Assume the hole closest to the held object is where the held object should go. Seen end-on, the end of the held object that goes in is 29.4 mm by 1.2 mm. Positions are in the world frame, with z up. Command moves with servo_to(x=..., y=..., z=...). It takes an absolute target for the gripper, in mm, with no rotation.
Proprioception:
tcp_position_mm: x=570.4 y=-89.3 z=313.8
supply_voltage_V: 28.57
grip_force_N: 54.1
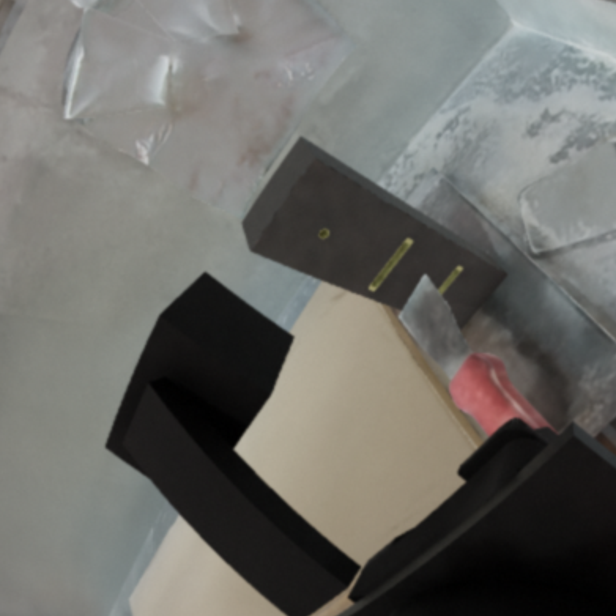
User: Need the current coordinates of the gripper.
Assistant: x=570.4 y=-89.3 z=313.8

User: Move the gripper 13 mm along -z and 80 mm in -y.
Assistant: servo_to(x=570.4, y=-169.3, z=300.8)
